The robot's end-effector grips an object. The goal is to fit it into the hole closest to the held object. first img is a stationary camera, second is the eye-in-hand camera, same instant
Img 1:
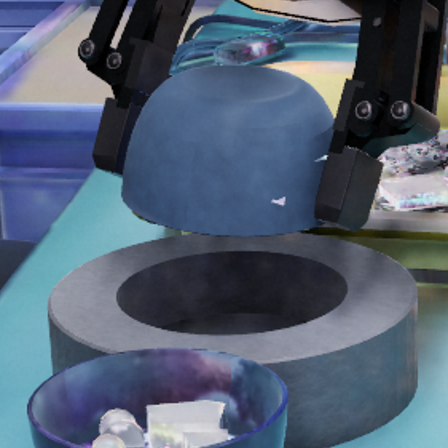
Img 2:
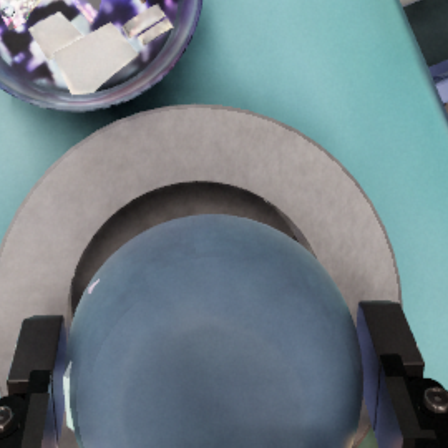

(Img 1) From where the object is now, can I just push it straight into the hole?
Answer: Not yet. Tilt the object's rear end 4 deg left, pivoting on its leading end. Move the object 1.8 mm left and 3.5 mm toward the camera. Then guide it straight in.
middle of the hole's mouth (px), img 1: [231, 290]
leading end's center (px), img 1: [234, 196]
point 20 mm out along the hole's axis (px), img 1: [228, 222]
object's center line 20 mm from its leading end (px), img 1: [236, 126]
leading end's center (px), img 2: [212, 361]
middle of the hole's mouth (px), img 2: [199, 313]
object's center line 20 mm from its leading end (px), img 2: [216, 393]
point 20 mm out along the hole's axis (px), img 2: [207, 334]
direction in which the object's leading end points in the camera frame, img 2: [-0.01, 0.07, 1.00]
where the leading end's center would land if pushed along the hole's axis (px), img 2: [200, 330]
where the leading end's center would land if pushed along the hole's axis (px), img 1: [238, 286]

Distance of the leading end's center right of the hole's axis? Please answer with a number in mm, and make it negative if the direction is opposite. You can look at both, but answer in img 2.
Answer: 0.4
